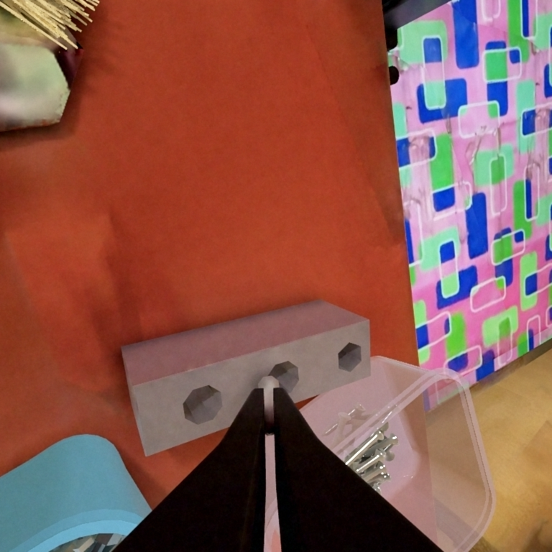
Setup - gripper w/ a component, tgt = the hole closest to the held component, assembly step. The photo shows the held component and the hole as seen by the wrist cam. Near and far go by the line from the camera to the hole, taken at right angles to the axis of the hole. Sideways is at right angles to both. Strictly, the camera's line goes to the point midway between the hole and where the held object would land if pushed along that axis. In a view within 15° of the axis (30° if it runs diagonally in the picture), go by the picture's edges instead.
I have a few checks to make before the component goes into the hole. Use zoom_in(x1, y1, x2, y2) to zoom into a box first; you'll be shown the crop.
zoom_in(180, 310, 350, 480)
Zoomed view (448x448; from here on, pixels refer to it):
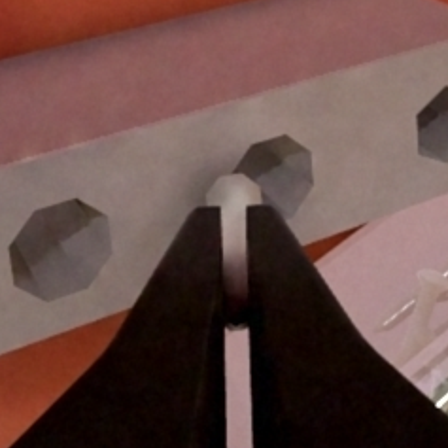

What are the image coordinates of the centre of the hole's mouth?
(272,182)

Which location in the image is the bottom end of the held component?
(234,200)

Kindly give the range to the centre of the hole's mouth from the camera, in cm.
15.1 cm

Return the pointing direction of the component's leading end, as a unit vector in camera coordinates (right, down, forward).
[-0.02, 0.02, 1.00]

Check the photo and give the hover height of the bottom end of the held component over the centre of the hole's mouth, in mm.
2.7 mm

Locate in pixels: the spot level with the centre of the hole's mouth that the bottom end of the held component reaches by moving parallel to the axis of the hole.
(226,191)

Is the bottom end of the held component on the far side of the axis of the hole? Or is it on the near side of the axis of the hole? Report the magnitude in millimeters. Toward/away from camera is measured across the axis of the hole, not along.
near side, 4.9 mm

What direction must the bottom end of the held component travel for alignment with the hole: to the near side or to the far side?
far side

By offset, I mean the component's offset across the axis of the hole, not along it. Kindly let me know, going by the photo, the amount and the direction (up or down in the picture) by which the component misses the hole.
Down, 5.3 mm

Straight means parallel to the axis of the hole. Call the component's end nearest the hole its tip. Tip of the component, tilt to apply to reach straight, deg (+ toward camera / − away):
27°

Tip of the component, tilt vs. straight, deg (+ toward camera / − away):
-27°
